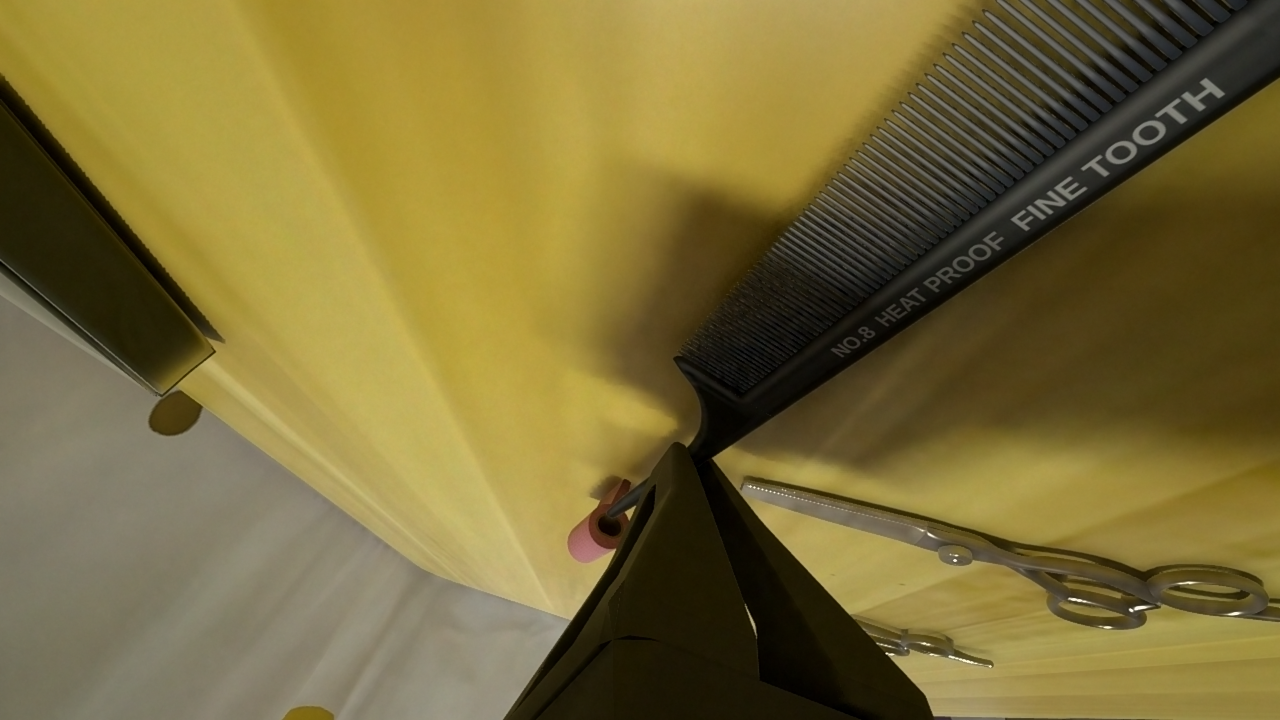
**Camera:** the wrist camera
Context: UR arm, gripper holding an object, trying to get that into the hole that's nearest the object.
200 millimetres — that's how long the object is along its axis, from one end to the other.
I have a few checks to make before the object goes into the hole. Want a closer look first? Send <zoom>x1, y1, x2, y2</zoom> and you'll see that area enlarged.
<zoom>560, 470, 660, 570</zoom>
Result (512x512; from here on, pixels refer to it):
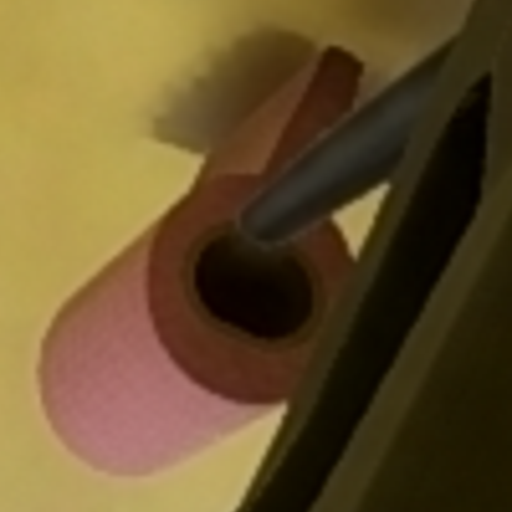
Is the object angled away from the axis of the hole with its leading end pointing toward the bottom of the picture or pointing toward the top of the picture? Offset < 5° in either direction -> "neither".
neither
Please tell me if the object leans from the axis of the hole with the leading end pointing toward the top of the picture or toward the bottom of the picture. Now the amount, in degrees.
Down, 1.4°
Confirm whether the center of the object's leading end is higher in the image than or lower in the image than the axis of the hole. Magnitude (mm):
Higher, 3 mm
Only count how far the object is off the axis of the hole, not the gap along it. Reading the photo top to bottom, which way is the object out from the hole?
Toward the top
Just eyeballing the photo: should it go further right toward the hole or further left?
It should go further right.
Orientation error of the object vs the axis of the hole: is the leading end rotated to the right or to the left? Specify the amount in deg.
Left, 4.2°
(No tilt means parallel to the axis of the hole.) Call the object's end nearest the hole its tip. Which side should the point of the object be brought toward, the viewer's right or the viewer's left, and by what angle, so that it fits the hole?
The viewer's right, 4.2°
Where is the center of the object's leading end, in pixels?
x=254, y=232
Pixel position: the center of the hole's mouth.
x=254, y=286
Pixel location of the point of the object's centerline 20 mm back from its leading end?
x=357, y=162
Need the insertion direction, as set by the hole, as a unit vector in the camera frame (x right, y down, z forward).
[-0.35, 0.50, 0.79]
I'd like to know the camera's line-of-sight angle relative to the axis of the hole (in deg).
20.7°
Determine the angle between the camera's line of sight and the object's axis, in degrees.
25.6°
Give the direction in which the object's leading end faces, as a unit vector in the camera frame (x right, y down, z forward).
[-0.42, 0.50, 0.76]
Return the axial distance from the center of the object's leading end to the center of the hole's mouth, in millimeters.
6 mm
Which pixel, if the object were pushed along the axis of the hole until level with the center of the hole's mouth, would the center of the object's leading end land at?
x=232, y=248
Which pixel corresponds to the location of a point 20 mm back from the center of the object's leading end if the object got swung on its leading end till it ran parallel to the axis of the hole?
x=338, y=167
